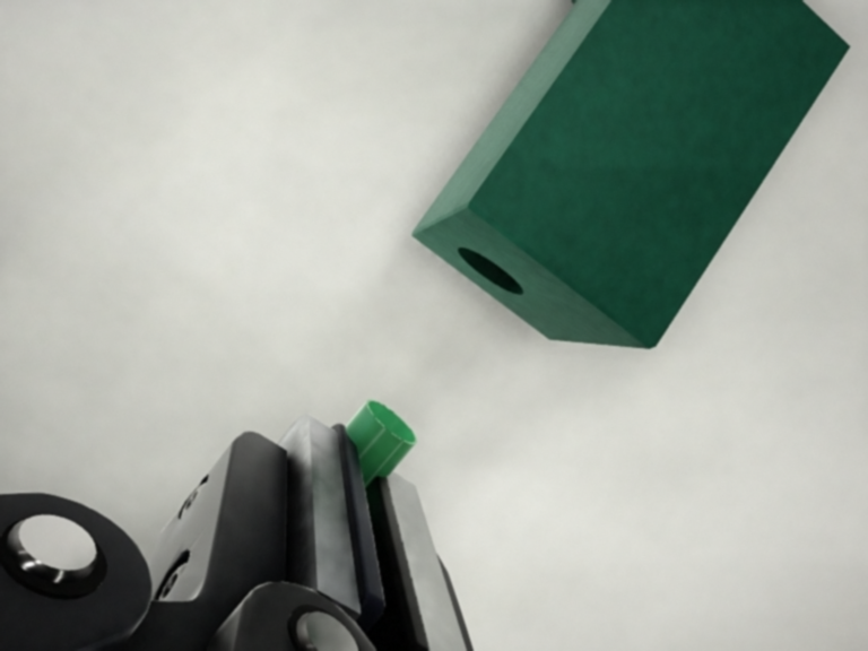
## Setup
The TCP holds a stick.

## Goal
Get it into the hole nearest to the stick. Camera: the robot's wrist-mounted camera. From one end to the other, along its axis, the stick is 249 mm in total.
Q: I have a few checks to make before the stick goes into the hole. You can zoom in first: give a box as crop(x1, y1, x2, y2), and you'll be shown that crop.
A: crop(340, 220, 620, 500)
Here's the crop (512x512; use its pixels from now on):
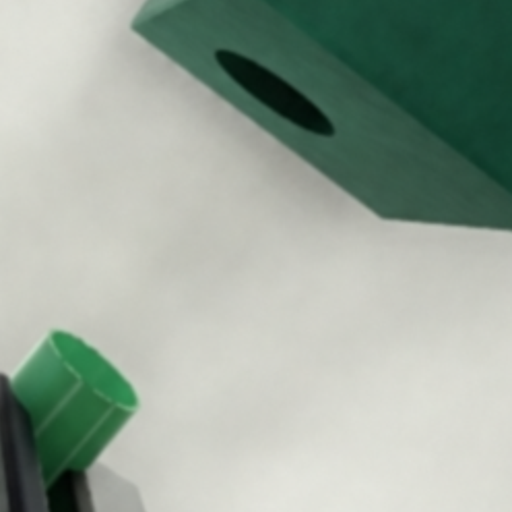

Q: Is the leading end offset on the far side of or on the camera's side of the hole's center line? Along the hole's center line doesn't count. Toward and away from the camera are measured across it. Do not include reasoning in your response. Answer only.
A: camera's side

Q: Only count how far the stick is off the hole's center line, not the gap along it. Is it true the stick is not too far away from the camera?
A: Yes

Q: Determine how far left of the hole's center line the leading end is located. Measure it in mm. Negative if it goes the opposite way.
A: -0.6

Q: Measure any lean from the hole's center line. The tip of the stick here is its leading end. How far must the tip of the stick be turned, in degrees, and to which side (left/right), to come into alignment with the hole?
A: 6 degrees, left

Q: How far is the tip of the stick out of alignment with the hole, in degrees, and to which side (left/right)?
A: 6 degrees, right

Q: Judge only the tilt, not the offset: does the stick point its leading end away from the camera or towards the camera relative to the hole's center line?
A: towards

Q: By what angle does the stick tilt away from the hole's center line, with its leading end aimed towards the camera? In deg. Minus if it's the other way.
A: +15

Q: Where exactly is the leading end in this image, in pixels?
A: [94, 369]

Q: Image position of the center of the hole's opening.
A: [274, 93]

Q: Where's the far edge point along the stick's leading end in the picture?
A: [104, 356]

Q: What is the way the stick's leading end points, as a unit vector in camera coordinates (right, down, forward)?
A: [0.64, -0.75, -0.14]

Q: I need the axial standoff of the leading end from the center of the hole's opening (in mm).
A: 22.9

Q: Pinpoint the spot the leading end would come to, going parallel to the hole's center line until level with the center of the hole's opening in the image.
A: [285, 91]

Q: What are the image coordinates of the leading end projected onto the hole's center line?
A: [88, 363]
